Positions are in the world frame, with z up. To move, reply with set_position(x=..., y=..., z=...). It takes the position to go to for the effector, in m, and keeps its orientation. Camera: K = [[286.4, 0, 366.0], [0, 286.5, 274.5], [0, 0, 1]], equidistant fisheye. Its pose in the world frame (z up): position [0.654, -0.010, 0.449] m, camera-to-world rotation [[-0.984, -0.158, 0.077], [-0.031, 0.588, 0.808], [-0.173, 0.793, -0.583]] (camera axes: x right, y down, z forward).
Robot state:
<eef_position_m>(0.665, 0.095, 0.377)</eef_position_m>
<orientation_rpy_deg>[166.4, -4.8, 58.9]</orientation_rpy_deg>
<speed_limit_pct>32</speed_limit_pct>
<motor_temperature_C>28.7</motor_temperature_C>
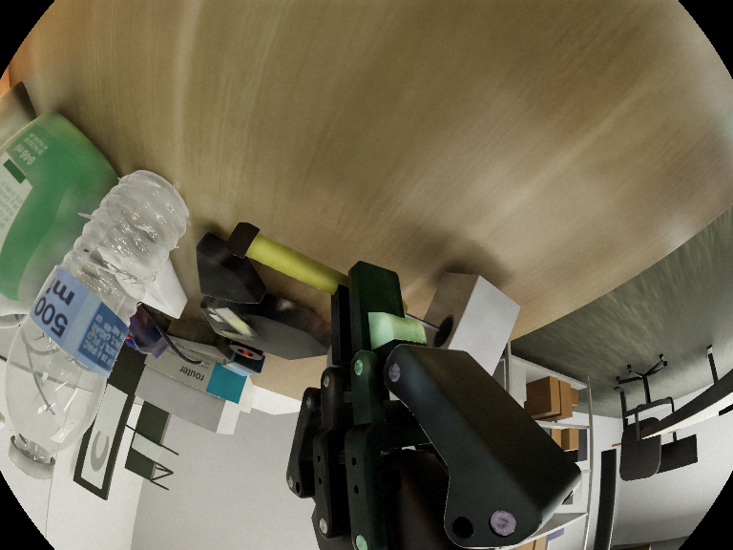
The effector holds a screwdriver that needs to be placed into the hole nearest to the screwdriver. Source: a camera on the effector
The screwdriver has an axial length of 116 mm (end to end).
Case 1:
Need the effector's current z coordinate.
0.377
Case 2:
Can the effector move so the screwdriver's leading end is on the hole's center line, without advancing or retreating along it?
set_position(x=0.664, y=0.093, z=0.379)
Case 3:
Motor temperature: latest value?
28.7 C
